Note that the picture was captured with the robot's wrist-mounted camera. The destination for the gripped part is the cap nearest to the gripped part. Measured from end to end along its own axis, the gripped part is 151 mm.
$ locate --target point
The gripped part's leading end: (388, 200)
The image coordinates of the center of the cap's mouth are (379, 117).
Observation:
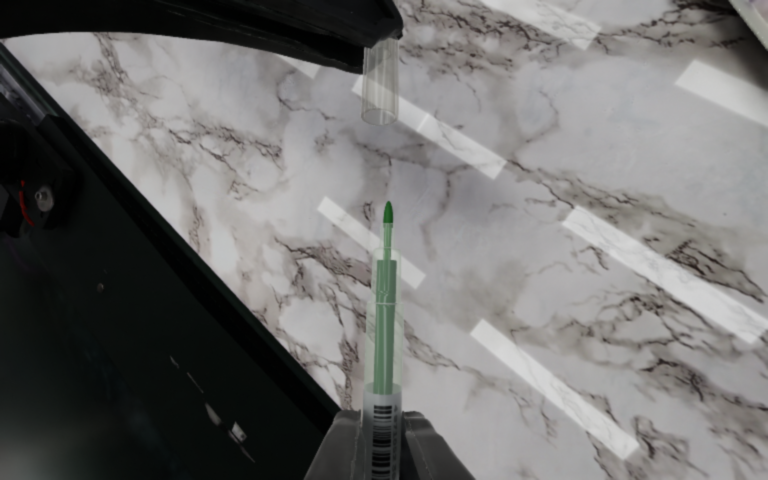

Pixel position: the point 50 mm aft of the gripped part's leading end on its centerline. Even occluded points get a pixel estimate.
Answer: (382, 394)

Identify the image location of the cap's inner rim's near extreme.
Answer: (379, 109)

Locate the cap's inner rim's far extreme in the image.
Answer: (379, 124)

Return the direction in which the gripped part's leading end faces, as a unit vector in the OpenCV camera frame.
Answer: [0.03, -0.99, 0.10]

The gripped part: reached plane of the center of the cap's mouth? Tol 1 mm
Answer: No

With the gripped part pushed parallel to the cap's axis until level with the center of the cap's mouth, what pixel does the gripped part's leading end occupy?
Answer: (390, 118)

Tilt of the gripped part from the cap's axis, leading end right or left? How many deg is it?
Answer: Right, 0.4 deg

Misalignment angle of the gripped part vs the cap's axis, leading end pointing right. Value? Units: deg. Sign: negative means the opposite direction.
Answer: 0.4

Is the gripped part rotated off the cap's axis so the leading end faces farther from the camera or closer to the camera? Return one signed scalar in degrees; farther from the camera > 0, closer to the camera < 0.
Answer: -0.6

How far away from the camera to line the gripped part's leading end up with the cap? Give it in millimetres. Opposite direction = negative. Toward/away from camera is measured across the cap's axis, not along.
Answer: -0.2

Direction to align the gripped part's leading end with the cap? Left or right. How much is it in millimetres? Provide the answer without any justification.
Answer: Left, 3.1 mm

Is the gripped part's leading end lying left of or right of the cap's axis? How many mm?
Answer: Right, 3.1 mm
